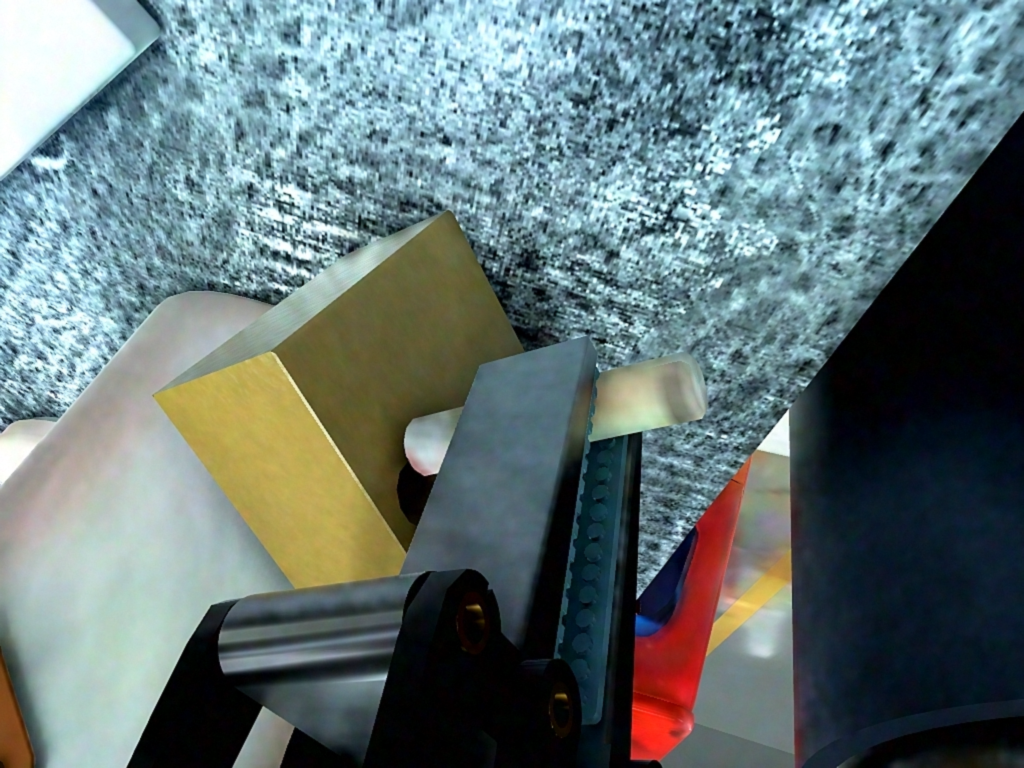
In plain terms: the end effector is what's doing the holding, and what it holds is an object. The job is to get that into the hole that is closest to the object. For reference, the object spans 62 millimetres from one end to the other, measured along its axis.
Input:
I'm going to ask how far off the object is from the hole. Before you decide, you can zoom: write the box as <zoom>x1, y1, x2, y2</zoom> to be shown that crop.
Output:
<zoom>310, 330, 550, 570</zoom>
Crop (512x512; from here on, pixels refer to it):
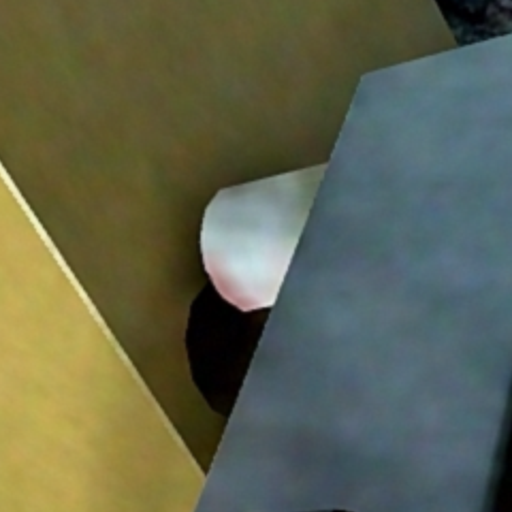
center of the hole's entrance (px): [235, 348]
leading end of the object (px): [231, 251]
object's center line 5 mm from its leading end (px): [271, 241]
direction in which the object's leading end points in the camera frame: [-0.87, 0.22, 0.45]
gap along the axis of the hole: 2.0 mm
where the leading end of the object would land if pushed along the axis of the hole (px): [216, 254]

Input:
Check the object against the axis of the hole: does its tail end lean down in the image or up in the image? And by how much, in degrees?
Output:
0°

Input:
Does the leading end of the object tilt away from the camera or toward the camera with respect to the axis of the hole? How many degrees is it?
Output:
toward, 5°

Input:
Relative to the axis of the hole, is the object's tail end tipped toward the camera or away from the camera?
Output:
away
